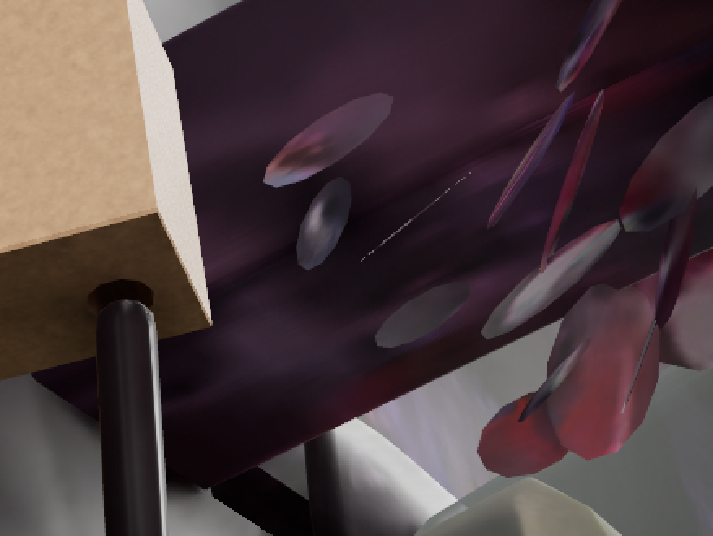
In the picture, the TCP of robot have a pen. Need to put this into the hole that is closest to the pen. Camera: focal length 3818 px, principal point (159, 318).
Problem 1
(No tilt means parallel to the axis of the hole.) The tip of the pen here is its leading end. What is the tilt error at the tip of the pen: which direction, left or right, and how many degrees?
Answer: Right, 4°
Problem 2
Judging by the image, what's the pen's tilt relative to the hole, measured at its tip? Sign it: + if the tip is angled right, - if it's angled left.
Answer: 4°
